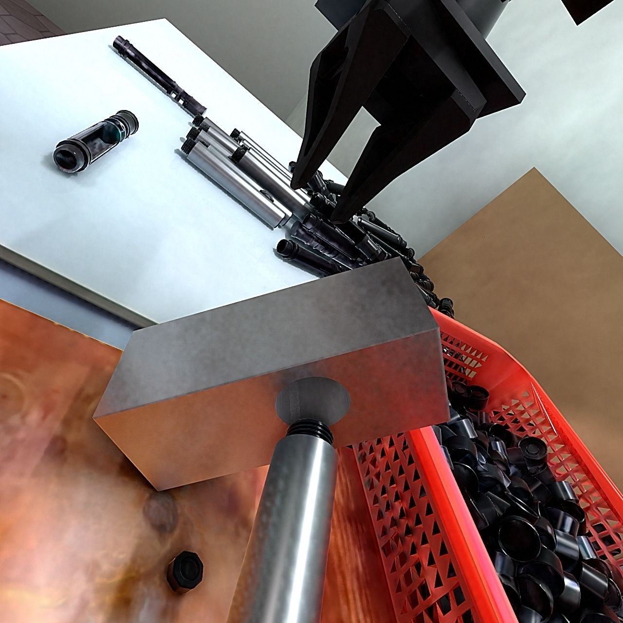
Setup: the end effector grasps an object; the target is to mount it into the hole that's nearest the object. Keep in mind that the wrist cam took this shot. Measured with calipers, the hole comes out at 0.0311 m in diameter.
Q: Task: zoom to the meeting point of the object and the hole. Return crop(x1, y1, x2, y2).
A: crop(150, 253, 520, 623)
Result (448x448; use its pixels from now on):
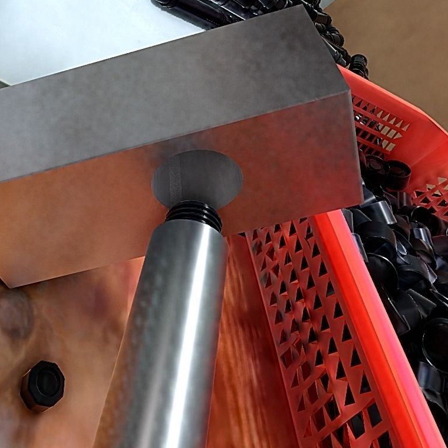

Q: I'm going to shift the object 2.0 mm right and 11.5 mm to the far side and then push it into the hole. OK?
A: No. That move goes the wrong way. Swing the object's tail end 13° right, pivoting on its leading end. Move the object 2.0 mm right and 11.5 mm to the near side. Then slide it straight in.

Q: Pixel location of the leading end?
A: (194, 217)

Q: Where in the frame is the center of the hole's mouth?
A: (197, 183)

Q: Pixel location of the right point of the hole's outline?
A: (243, 178)

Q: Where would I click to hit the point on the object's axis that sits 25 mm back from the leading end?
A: (181, 283)

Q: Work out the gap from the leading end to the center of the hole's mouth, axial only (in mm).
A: 4.7 mm

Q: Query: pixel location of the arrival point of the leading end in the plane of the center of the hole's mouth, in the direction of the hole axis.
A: (193, 206)

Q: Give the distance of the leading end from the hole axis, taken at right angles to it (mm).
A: 11.7 mm
